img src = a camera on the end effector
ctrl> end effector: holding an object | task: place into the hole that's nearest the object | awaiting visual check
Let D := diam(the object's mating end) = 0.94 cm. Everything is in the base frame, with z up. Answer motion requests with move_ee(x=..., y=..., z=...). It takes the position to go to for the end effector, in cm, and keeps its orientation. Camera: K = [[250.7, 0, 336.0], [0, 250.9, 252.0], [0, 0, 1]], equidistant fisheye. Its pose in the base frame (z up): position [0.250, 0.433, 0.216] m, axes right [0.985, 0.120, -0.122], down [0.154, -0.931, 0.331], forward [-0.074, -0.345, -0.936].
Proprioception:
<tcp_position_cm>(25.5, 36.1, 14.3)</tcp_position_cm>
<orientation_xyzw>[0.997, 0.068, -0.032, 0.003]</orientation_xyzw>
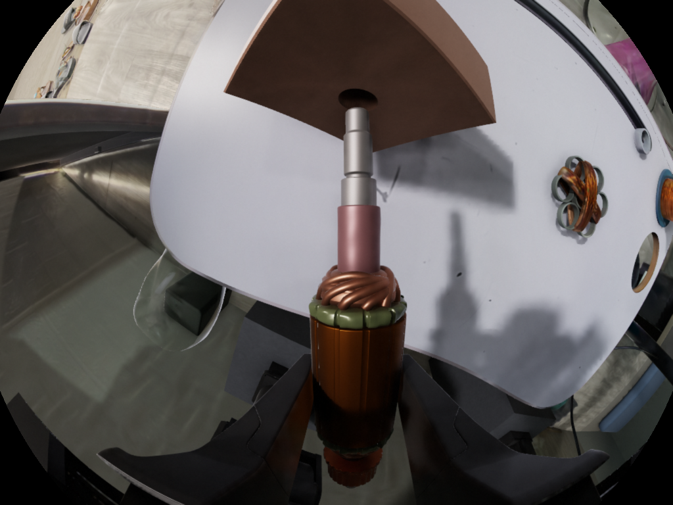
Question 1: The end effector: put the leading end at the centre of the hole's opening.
move_ee(x=25.4, y=36.7, z=13.6)

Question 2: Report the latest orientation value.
[0.997, 0.068, -0.032, 0.003]
